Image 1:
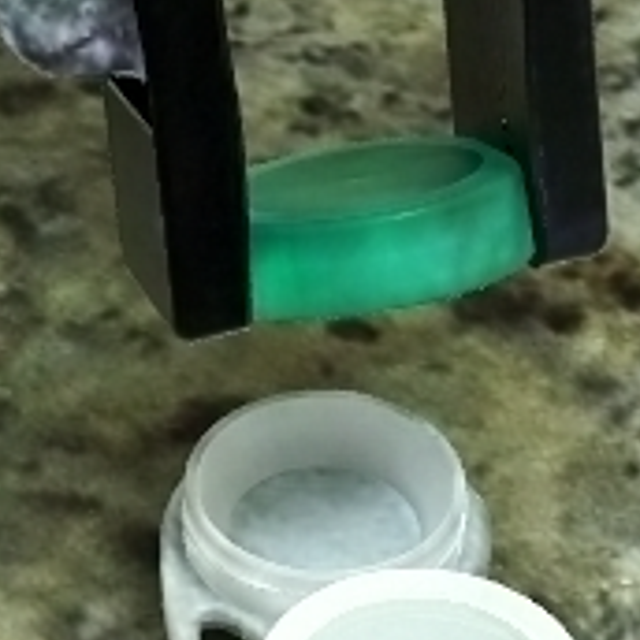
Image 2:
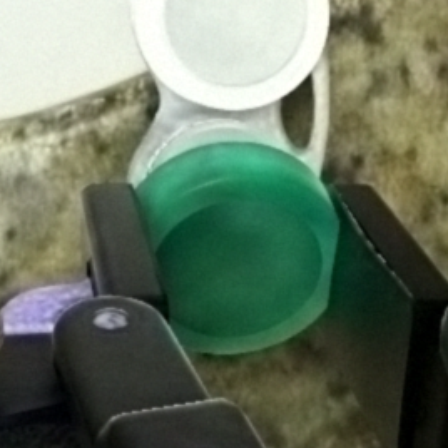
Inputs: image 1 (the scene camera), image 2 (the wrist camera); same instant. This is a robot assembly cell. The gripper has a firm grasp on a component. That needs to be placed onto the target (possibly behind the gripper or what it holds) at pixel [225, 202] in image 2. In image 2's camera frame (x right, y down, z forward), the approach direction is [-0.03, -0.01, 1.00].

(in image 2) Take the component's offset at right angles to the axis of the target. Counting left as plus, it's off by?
4.4 mm

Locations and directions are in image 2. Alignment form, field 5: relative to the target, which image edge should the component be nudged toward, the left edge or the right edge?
Right edge

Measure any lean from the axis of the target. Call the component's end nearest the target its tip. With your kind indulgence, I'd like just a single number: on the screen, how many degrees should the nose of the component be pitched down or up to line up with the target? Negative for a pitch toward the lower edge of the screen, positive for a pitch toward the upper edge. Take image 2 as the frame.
-28°

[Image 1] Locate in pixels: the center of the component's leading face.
(371, 272)

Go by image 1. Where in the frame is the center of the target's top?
(324, 480)

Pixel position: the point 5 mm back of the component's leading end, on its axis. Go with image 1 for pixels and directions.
(363, 220)

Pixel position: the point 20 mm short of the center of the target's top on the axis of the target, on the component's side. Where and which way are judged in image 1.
(328, 321)

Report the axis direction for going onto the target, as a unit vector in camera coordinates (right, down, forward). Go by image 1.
[-0.02, 0.73, 0.69]

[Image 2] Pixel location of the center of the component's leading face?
(224, 231)

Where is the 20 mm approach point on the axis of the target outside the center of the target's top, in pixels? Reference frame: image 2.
(250, 219)

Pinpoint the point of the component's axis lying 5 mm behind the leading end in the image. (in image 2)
(231, 252)

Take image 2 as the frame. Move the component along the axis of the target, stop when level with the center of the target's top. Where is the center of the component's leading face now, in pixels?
(198, 208)

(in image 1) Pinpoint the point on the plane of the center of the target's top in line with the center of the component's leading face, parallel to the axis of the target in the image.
(365, 464)
